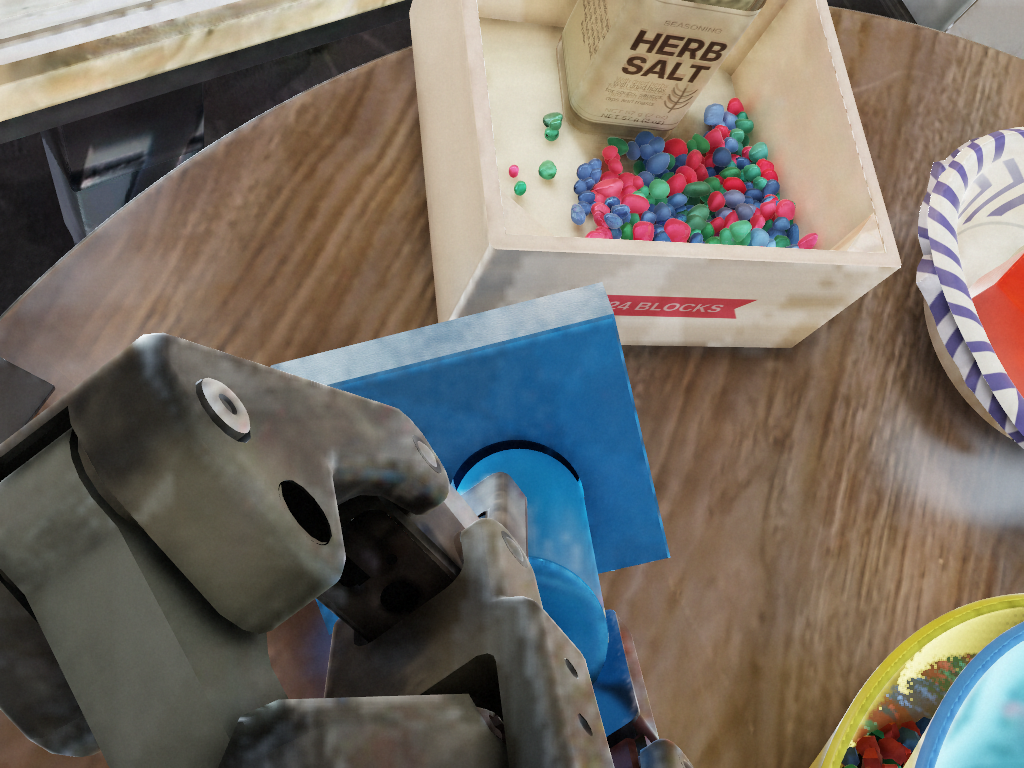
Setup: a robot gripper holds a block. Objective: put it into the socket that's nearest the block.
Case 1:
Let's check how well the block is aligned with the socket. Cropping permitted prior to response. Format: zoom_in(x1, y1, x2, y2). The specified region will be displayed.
zoom_in(400, 370, 660, 630)
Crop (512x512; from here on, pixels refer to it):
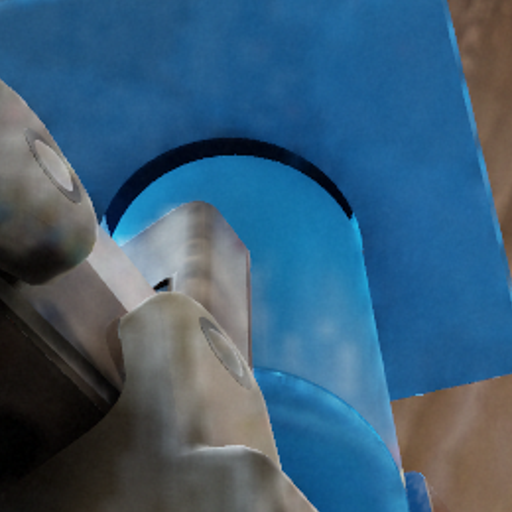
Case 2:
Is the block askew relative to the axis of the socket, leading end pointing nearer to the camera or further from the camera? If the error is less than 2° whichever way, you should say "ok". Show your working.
Leading end at [234, 278]
10 mm back along its center line: [234, 311]
If it were straight, that would be at [235, 321]
The difference has a component of 10.0 px nearer to the camera
At about 8.22 px/mm, that's 10.0 / 8.22 = 1.2 mm
Its rear end leans asin(1.2 / 10) = 7° that way, so its leading end points further from the camera
Answer: further
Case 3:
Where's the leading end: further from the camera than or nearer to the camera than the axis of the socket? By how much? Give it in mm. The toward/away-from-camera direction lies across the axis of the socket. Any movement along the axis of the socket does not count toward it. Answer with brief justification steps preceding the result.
Leading end at [234, 278], socket at [229, 260]
Gap along the axis ≈ 4.6 mm
Pushed straight in, it lands at [234, 259]
Its miss has a component of 0.8 px nearer to the camera
Scale that way ≈ 7.78 px/mm
Offset = 0.8 / 7.78 = 0.1 mm
Answer: nearer, 0.1 mm
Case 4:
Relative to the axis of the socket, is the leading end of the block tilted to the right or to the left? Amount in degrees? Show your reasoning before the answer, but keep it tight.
Leading end at [234, 278]
10 mm back along its center line: [234, 311]
If it were straight, that would be at [235, 321]
The difference has a component of 1.0 px to the left
At about 9.25 px/mm, that's 1.0 / 9.25 = 0.1 mm
Its rear end leans asin(0.1 / 10) = 1° that way, so its leading end points to the right
Answer: right, 1°
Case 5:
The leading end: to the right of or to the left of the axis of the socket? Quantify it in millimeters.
right, 0.6 mm
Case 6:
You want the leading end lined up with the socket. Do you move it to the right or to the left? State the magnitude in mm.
left, 0.6 mm
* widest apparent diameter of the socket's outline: 268 px
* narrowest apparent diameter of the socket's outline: 239 px
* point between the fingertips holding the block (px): [238, 419]
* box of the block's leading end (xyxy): [106, 154, 364, 398]
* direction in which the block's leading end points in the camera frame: [0.01, -0.22, 0.97]
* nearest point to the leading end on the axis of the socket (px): [229, 279]
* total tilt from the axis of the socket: 7°
